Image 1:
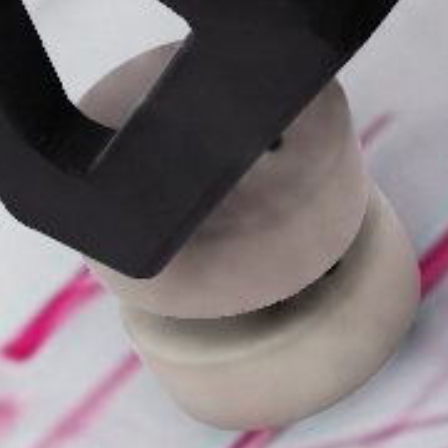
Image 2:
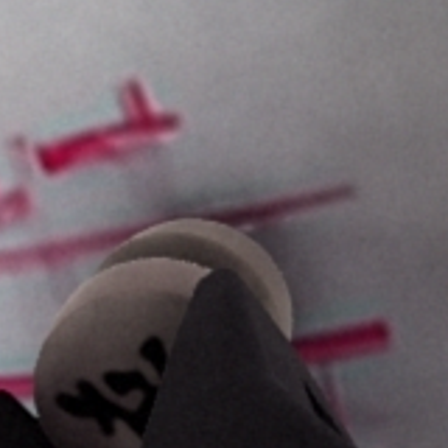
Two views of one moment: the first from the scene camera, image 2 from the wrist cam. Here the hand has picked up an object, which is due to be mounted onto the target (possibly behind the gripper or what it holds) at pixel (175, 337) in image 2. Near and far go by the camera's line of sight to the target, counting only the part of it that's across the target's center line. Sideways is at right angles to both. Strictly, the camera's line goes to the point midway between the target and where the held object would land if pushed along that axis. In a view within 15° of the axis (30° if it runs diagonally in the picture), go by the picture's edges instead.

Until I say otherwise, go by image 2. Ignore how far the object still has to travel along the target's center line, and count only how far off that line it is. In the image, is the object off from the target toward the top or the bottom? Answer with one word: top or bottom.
bottom
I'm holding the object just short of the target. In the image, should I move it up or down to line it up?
up
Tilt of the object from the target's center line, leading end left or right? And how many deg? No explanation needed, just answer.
11° left
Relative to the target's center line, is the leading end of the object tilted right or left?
Left
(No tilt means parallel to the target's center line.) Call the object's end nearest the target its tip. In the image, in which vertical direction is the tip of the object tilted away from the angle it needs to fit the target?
Up
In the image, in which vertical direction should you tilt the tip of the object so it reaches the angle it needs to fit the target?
Down
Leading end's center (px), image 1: x=224, y=215
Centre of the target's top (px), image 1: x=245, y=250
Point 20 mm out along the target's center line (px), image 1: x=152, y=96
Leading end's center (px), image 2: x=160, y=359
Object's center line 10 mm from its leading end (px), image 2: x=150, y=402
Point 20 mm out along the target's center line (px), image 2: x=121, y=395
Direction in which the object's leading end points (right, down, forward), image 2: [0.18, -0.27, 0.95]
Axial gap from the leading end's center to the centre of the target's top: 6 mm
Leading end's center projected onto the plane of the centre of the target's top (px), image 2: x=173, y=345
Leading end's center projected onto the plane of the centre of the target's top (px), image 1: x=249, y=257
